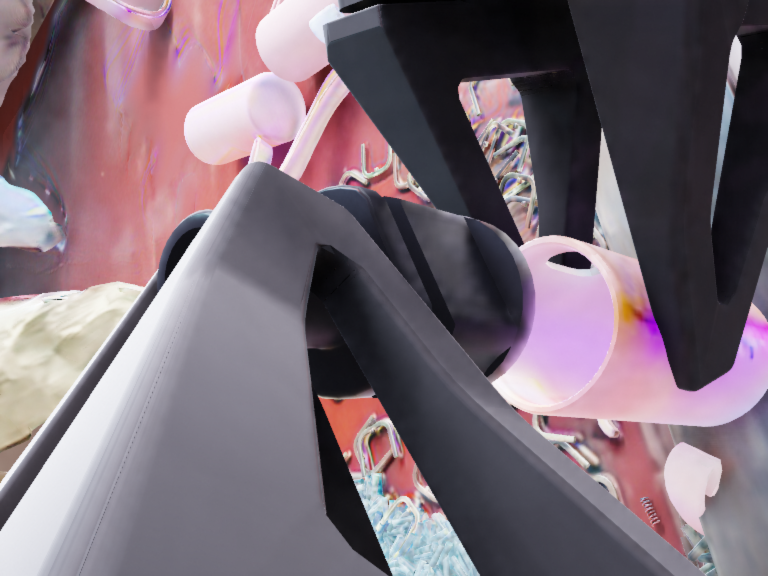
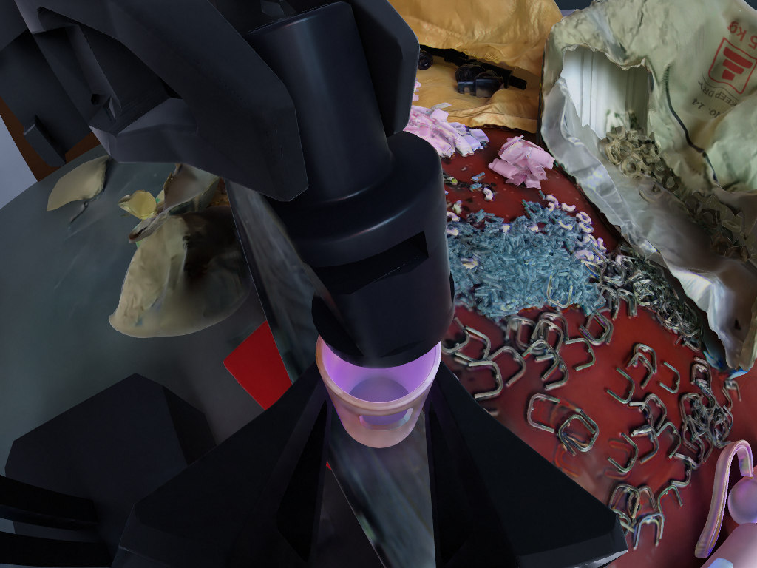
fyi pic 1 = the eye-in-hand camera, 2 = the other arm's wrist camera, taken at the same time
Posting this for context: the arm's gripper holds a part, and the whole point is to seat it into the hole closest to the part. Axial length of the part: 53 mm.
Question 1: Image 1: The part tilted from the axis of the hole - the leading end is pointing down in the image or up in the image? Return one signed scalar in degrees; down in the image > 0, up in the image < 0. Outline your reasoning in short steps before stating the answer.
Leading end at (459, 304)
10 mm back along its center line: (424, 300)
If it were straight, that would be at (413, 295)
The difference has a component of 3.2 px down in the image
At about 6.68 px/mm, that's 3.2 / 6.68 = 0.5 mm
Its rear end leans asin(0.5 / 10) = 3° that way, so its leading end points up in the image
Answer: -3

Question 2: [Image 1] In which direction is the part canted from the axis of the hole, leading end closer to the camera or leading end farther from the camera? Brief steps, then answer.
If it were straight, the part would be seen about 44° from end-on
It's seen about 32° from end-on
Its rear end leans 44 - 32 = 12° closer to the camera, so its leading end points farther from the camera
Answer: farther

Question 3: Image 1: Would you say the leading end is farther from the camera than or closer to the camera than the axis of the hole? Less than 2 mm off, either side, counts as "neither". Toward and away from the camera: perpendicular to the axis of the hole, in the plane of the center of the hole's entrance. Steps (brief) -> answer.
Image 1: leading end at (459, 304), hole at (541, 323)
Image 2: leading end at (385, 307), hole at (378, 347)
Let g be the gap along the axis, d the offset away from image 1's camera, and s the offset downward in image 1
s ≈ -0.5 mm
In image 1 it looks 13.1 mm out along the axis: 0.62 g + 0.79 d = 13.1
In image 2 it looks 1.5 mm across the axis (right is positive): 1.0 d + 0.09 s = 1.5
Solving: g = 19.2 mm, d = 1.5 mm
Answer: neither

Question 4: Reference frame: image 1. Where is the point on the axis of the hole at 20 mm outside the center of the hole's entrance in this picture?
(462, 308)

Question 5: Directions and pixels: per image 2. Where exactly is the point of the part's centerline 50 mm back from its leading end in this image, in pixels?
(292, 39)

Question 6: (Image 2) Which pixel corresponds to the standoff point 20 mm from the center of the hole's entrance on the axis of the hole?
(378, 302)

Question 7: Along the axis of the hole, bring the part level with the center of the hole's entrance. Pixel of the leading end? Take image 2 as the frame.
(384, 349)

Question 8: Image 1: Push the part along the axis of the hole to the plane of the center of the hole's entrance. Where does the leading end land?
(534, 319)

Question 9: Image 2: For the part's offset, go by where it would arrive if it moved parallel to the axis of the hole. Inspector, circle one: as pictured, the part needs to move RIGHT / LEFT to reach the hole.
Left
